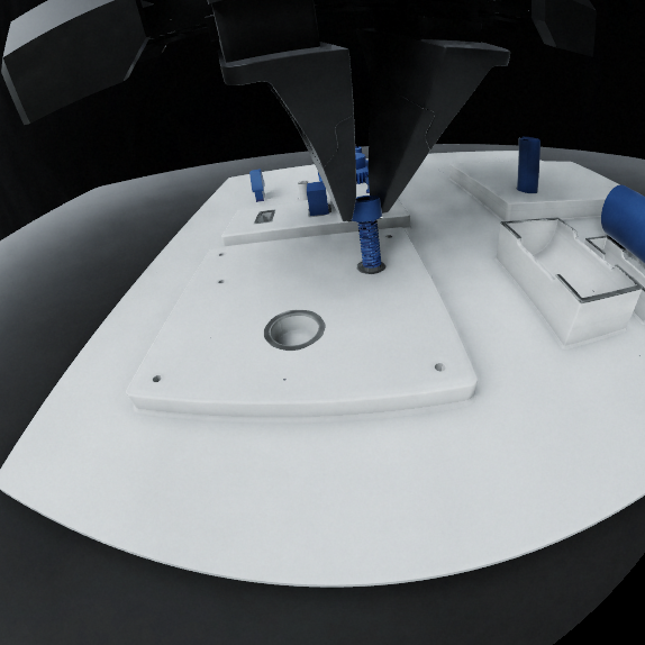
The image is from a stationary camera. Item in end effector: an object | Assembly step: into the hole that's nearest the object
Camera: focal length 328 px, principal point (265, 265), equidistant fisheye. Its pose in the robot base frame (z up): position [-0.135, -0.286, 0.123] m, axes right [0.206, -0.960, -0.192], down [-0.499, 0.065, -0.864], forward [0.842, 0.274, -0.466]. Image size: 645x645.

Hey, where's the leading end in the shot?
(372, 264)
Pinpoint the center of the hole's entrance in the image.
(371, 266)
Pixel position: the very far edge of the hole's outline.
(370, 261)
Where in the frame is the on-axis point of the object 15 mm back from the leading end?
(367, 230)
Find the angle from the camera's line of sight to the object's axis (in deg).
67
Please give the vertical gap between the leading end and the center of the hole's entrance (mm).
3.8
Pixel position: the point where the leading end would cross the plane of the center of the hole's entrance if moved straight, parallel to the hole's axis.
(372, 272)
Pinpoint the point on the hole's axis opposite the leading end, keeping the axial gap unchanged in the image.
(370, 259)
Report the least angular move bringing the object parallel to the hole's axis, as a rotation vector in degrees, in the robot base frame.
[3, -7, 0]
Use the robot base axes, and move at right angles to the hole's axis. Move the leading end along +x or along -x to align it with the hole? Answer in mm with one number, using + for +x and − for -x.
4.6
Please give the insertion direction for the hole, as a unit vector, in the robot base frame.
[0.00, 0.00, -1.00]
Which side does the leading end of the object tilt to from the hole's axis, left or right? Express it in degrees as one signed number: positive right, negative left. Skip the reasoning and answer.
4
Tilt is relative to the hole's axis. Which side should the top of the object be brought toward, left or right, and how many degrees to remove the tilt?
Right, 4°
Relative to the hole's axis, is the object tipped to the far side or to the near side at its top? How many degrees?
7° to the far side
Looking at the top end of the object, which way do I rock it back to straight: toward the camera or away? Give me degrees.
Toward the camera, 7°
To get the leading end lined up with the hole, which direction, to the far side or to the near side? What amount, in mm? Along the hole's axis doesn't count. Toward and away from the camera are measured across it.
4.6 mm to the far side
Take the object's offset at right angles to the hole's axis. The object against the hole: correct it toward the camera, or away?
away
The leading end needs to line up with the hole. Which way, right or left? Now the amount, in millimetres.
0.5 mm left
